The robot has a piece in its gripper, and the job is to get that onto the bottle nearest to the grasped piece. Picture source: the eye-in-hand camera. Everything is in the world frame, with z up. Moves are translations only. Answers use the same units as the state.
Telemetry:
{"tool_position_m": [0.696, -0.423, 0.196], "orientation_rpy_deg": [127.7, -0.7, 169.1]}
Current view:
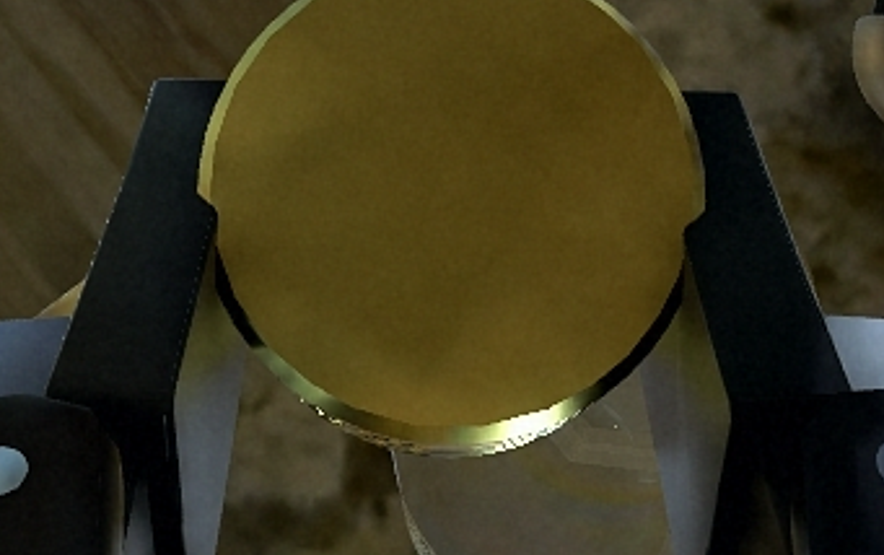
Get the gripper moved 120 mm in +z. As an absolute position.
[0.696, -0.423, 0.316]
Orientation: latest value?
[127.7, -0.7, 169.1]
